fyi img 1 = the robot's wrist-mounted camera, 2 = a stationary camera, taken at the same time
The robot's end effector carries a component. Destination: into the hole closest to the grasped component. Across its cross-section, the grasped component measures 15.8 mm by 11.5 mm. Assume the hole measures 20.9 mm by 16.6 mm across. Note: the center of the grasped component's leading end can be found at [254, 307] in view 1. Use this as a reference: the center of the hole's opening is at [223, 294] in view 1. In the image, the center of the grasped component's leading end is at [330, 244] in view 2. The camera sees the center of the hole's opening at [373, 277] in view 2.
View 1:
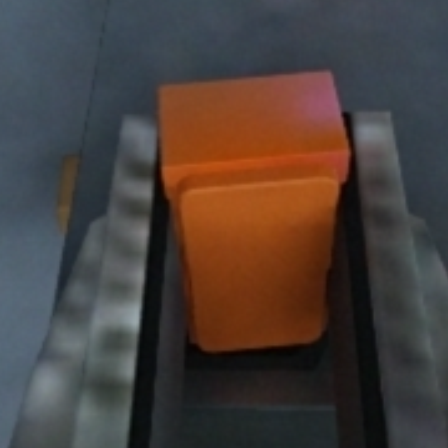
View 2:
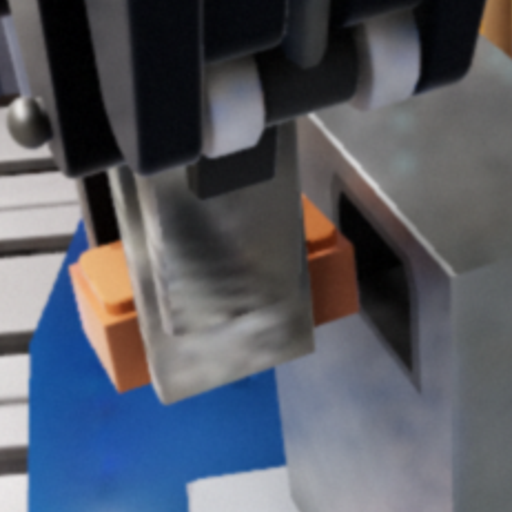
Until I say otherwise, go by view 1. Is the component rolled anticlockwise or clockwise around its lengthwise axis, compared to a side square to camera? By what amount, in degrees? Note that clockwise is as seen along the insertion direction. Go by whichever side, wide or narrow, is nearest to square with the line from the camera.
anticlockwise, 5.3°
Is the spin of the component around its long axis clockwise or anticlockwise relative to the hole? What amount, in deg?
anticlockwise, 5.9°
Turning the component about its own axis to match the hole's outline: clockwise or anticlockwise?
clockwise
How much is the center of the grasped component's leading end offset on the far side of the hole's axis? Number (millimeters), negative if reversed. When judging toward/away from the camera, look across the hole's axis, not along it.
-4.3
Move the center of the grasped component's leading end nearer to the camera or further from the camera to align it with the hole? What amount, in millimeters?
further, 4.3 mm
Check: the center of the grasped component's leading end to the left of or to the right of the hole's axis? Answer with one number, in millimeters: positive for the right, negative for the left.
3.7
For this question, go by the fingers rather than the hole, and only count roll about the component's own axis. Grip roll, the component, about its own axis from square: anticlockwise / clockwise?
anticlockwise
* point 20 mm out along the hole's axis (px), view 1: [219, 196]
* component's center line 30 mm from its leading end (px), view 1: [251, 138]
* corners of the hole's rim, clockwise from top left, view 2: [336, 183], [408, 269], [412, 374], [343, 284]
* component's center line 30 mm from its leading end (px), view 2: [105, 317]
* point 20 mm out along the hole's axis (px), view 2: [228, 326]
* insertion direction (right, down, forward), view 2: [0.91, -0.31, 0.27]
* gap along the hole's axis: 4.1 mm
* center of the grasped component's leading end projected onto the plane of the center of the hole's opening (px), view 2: [359, 235]
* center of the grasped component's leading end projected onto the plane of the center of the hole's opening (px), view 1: [254, 324]
